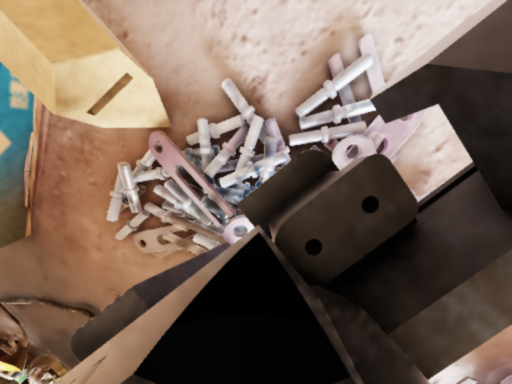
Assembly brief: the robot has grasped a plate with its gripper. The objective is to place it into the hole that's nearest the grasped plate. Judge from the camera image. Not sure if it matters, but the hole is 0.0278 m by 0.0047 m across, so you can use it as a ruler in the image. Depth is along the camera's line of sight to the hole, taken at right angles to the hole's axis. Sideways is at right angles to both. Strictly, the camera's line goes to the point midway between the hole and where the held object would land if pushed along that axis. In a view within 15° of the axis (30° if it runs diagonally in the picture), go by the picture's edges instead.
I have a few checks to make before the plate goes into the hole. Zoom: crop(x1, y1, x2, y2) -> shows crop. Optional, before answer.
crop(0, 0, 270, 270)
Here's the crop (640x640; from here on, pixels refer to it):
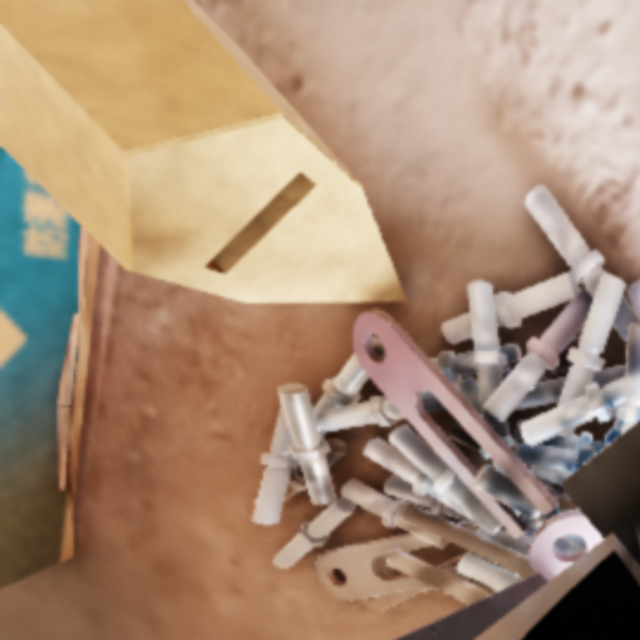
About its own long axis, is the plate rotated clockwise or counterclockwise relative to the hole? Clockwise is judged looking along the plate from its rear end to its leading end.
Counterclockwise
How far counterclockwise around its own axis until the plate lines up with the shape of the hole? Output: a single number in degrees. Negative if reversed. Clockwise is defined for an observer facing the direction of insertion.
-9
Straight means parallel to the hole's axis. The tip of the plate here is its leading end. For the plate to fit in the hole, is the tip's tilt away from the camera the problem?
No
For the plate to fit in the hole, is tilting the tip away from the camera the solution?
Yes
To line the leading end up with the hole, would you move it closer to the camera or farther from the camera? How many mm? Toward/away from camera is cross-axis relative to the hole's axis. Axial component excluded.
Closer, 13 mm
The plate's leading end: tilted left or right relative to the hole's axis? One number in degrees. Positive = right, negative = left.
-3
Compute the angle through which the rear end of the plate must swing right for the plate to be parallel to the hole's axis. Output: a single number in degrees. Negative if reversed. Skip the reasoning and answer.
-3
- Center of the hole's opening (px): (261, 225)
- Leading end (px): (546, 523)
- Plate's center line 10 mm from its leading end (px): (570, 545)
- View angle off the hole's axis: 52°
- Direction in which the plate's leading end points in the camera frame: [-0.61, -0.70, -0.38]
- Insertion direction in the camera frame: [-0.65, -0.75, -0.14]
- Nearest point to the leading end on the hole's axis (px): (549, 533)
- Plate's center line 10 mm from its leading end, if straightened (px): (570, 549)
